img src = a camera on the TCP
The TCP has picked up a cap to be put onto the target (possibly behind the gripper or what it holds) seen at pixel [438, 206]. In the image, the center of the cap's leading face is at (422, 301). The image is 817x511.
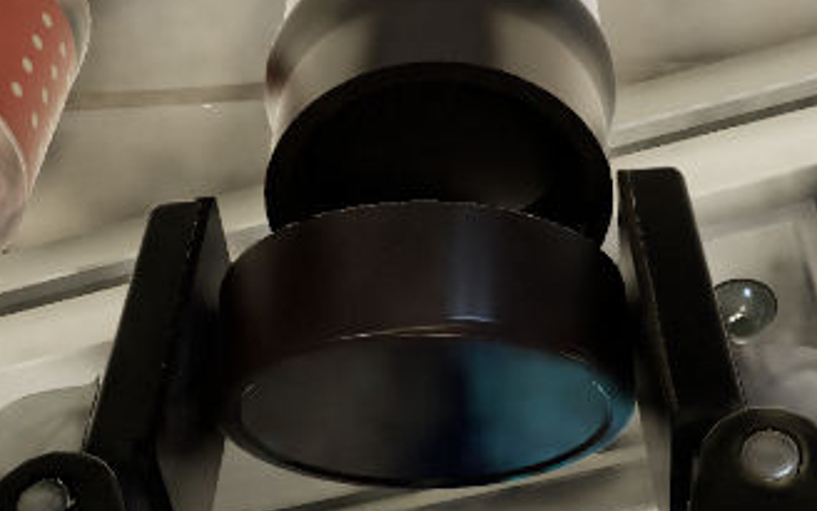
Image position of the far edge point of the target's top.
(436, 332)

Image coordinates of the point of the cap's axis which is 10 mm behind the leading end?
(423, 386)

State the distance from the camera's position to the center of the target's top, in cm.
15.9 cm

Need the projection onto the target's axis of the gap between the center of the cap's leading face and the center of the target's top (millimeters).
9

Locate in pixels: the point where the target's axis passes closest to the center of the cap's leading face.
(438, 261)

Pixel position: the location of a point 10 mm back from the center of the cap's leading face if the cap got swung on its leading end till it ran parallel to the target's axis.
(421, 368)

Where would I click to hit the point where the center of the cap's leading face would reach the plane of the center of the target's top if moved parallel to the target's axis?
(423, 245)

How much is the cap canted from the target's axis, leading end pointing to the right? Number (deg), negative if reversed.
-1

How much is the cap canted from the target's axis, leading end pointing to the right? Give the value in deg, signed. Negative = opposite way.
-1

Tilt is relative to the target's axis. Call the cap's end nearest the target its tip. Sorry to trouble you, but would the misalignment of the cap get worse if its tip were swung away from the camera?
No

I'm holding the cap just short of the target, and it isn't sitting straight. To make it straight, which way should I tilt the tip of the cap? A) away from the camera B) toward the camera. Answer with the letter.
A

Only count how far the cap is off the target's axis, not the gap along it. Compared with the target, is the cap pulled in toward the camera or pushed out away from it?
Pushed out
